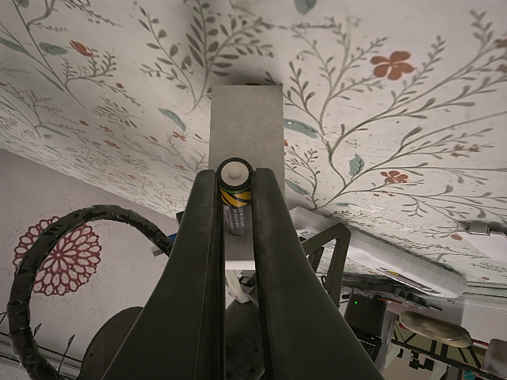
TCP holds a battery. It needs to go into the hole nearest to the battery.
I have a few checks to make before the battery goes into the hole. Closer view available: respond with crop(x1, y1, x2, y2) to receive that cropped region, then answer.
crop(200, 190, 300, 290)
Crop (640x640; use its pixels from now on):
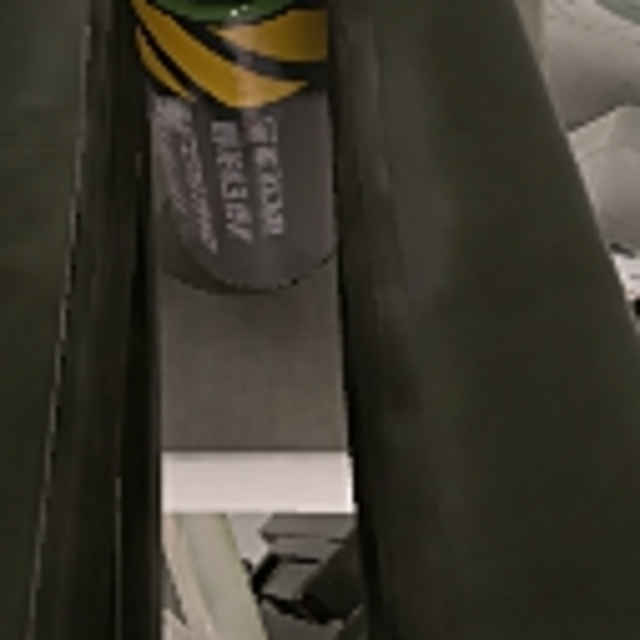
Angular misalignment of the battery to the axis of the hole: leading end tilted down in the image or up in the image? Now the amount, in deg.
down, 5.8°
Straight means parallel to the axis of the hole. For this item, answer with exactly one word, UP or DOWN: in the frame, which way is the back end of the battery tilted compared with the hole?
UP
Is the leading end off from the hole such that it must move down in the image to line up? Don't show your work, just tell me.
no
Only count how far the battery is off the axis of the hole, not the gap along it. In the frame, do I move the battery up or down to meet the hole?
up
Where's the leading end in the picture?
(261,207)
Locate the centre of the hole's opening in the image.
(241,168)
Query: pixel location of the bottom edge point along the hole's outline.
(239,296)
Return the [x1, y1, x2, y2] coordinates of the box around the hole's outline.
[113, 44, 368, 296]
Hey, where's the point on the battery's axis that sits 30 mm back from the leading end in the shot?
(238,15)
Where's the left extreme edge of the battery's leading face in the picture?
(175,207)
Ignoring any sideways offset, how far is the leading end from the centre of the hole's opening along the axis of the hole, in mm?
Hard to tell from nearly end-on: probably 0 to 7 mm. A side view would help.
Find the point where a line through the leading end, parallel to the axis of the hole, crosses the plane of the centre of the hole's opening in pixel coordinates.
(261,211)
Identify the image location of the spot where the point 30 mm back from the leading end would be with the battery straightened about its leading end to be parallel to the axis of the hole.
(237,76)
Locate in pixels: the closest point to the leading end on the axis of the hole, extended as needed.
(240,164)
